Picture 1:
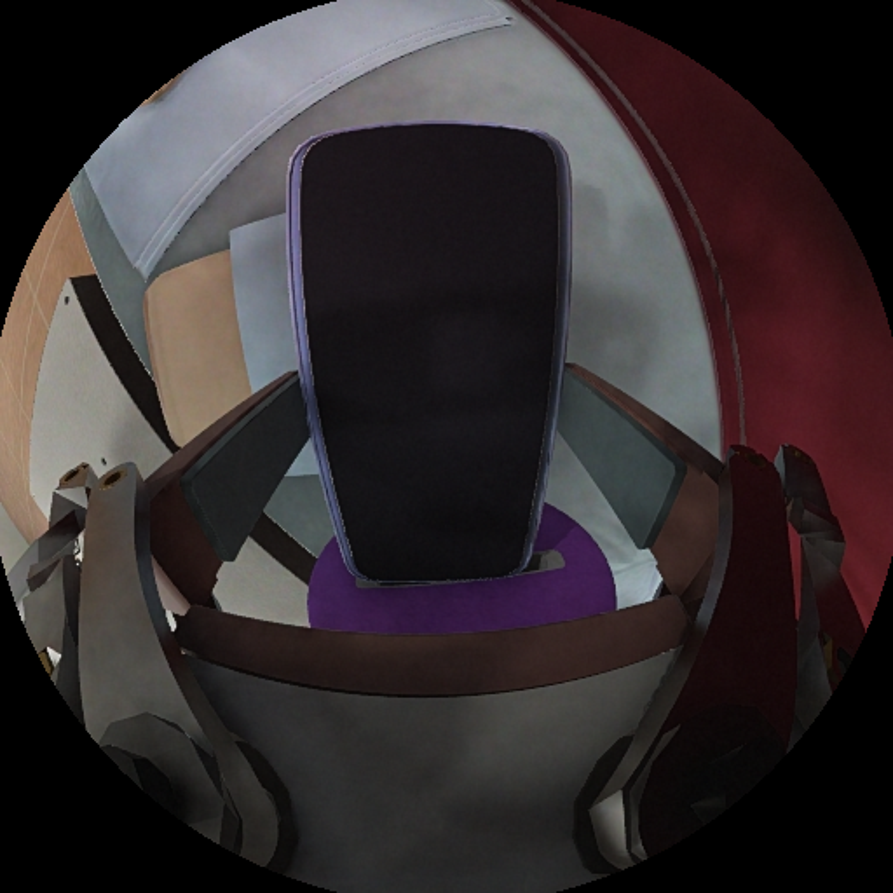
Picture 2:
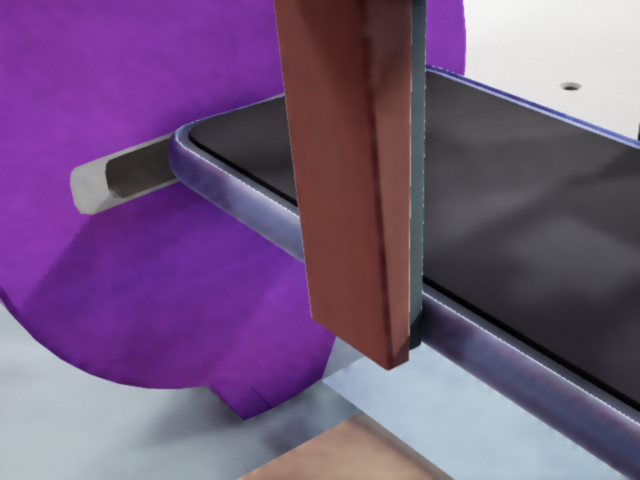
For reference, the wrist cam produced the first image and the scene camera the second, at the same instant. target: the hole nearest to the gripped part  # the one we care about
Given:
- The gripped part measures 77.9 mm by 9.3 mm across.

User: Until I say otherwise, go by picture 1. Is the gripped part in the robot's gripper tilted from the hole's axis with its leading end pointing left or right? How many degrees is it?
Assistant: left, 1 degree
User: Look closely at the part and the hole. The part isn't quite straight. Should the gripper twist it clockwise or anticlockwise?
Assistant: anticlockwise
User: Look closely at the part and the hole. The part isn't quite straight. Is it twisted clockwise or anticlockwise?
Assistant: clockwise
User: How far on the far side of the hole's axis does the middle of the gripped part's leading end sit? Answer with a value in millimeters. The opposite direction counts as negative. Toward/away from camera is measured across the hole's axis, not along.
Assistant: -2.9
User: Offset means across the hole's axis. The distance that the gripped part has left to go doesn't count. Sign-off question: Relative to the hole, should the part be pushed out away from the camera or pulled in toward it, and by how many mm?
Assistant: Out away from the camera, 2.9 mm
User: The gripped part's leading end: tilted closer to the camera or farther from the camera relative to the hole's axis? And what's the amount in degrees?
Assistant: 0 degrees
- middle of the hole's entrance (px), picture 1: [462, 571]
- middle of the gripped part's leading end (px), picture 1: [438, 576]
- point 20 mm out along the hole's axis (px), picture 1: [463, 540]
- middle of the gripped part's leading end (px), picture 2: [293, 107]
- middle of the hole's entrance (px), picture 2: [256, 127]
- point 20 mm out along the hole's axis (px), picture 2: [307, 154]
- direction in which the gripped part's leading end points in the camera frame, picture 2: [-0.60, -0.37, 0.71]
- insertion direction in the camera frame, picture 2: [-0.61, -0.38, 0.70]
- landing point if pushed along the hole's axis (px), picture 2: [292, 106]
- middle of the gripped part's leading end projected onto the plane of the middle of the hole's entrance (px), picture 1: [438, 577]
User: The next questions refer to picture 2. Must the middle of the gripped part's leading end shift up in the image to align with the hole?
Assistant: no
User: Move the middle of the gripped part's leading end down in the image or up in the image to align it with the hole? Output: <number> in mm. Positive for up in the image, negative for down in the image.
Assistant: -8.3
